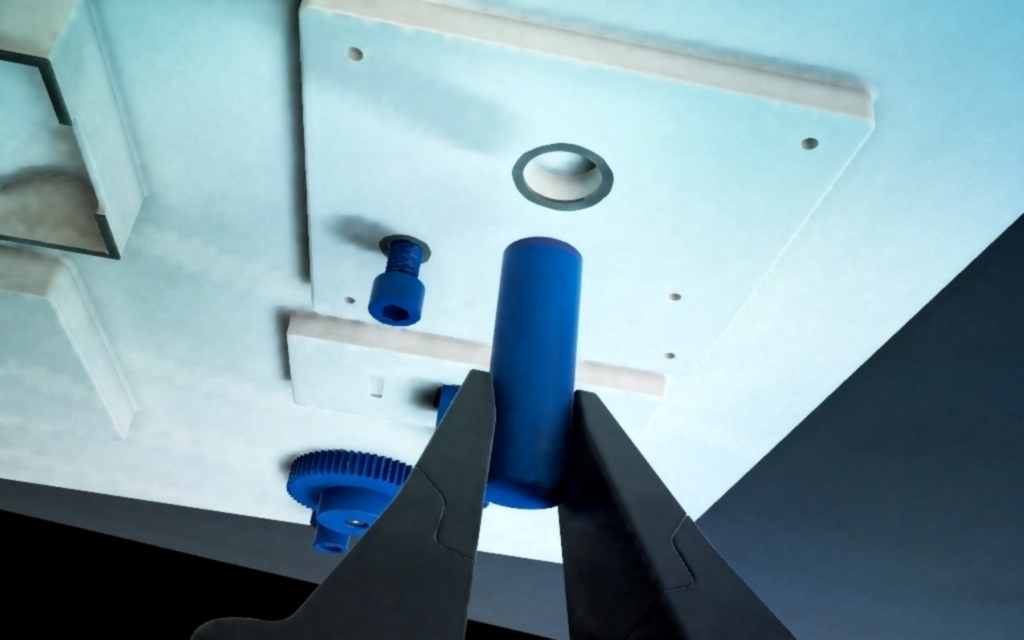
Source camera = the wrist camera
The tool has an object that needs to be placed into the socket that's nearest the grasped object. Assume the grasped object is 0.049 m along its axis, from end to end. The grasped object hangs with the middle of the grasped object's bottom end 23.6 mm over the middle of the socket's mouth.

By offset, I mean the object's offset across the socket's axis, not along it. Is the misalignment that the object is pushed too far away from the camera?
No

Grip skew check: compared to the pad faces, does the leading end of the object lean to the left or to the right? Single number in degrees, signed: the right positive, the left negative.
0

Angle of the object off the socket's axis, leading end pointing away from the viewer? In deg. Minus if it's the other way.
-3

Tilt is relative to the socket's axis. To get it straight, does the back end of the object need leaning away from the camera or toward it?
Toward the camera

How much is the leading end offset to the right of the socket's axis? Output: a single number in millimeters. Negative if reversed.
-2

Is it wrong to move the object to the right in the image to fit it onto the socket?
No

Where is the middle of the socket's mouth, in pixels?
[562, 178]

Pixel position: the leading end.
[543, 257]

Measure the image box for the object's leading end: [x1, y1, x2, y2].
[503, 234, 583, 278]

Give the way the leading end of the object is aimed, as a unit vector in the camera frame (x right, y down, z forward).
[0.10, -0.87, 0.48]

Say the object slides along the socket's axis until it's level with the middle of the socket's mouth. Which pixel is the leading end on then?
[552, 167]

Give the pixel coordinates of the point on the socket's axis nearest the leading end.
[553, 268]
